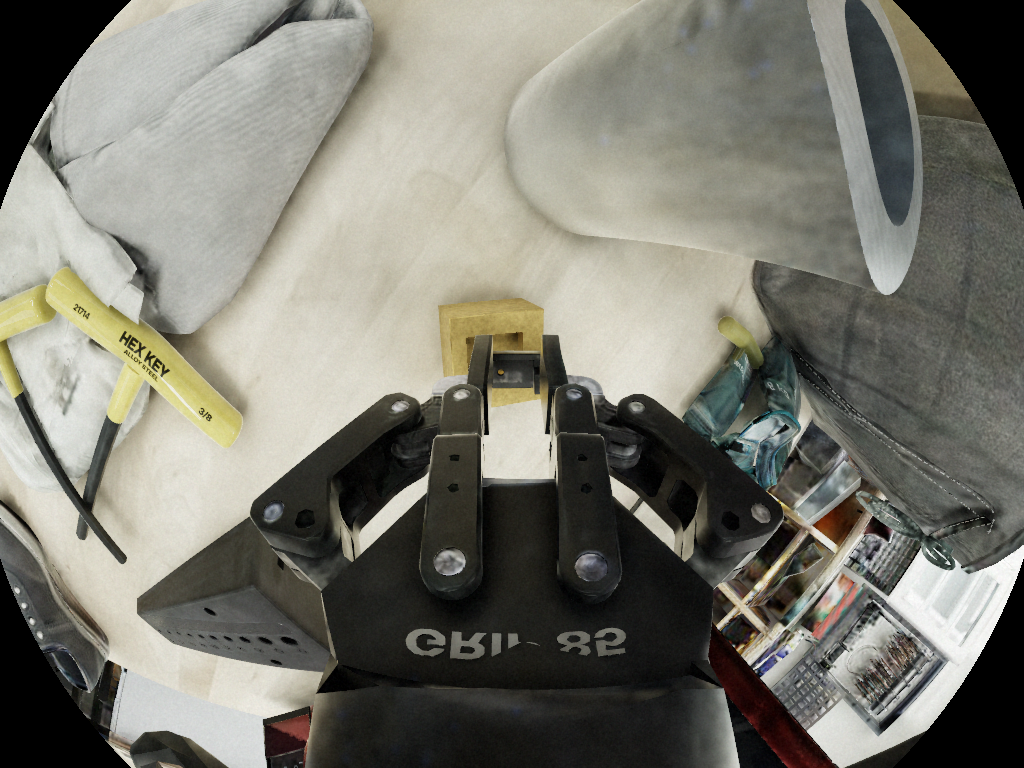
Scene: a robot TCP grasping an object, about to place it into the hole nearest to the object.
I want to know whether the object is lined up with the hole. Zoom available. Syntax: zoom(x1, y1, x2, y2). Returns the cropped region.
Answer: zoom(430, 320, 550, 440)
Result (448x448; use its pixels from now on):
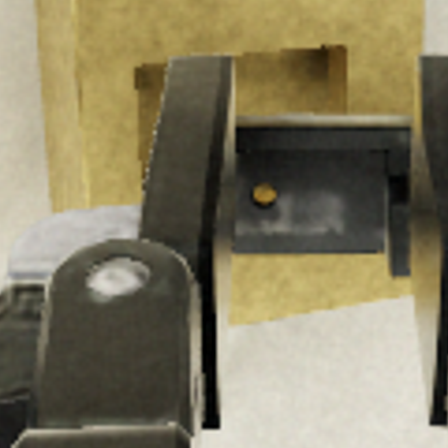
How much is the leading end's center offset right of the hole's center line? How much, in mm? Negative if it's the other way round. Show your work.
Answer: Leading end at (320,182), hole at (246,134)
Gap along the axis ≈ 12.3 mm
Pushed straight in, it lands at (285,148)
Its miss has a component of 39.1 px right
Scale that way ≈ 7.88 px/mm
Offset = 39.1 / 7.88 = 5.0 mm
=> +5.0
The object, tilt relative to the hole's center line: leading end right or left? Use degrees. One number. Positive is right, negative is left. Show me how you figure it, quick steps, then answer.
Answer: Leading end at (320,182)
10 mm back along its center line: (322,216)
If it were straight, that would be at (352,215)
The difference has a component of 29.3 px left
At about 8.72 px/mm, that's 29.3 / 8.72 = 3.4 mm
Its back end leans asin(3.4 / 10) = 20° that way, so its leading end points right
=> +20
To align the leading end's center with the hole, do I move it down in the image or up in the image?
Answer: up
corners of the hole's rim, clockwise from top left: (134,66), (348,41), (348,198), (144,229)
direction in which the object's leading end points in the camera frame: [-0.01, -0.40, 0.92]
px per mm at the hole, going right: 8.0
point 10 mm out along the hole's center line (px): (272,162)
